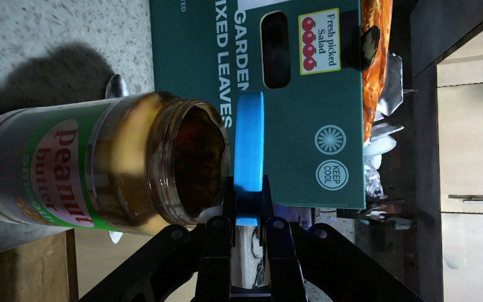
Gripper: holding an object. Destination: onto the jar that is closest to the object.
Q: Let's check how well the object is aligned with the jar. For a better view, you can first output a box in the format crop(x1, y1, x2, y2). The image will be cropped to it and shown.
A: crop(70, 20, 300, 250)
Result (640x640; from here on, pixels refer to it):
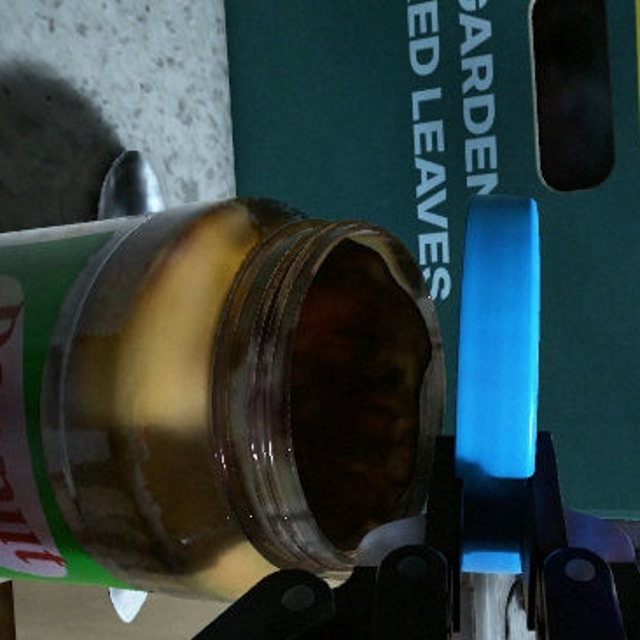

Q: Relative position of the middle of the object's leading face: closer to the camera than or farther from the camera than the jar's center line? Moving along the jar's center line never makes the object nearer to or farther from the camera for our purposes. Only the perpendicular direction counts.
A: farther

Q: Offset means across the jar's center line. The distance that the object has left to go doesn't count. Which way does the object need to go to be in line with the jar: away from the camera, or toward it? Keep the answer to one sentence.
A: It needs to go toward the camera.

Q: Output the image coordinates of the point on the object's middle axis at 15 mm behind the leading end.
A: (524, 382)

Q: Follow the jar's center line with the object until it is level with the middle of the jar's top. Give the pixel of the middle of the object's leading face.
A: (400, 382)

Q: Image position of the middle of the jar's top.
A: (382, 391)

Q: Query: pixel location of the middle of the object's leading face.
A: (466, 380)

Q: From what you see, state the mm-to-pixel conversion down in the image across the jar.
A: 4.0

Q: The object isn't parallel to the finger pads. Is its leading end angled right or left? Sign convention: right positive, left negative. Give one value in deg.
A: -88

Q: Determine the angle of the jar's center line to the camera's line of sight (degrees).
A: 63°

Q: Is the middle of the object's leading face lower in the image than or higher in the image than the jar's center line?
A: higher

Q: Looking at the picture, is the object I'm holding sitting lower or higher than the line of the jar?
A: higher

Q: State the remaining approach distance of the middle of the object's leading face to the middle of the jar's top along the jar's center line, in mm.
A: 18.9 mm

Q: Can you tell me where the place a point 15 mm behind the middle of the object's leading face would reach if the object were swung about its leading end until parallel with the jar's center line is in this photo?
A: (522, 379)

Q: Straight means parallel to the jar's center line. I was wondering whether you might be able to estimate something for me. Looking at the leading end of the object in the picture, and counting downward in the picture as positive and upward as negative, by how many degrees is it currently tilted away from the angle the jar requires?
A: -3°

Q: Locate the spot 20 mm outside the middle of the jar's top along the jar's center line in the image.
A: (455, 389)

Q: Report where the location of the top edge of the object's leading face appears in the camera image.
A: (472, 198)

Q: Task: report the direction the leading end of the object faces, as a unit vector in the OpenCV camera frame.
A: [-1.00, -0.03, 0.03]

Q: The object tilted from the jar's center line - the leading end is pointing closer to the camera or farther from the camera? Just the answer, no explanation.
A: closer

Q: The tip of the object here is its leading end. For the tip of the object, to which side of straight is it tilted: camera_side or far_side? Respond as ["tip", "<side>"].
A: ["tip", "camera_side"]
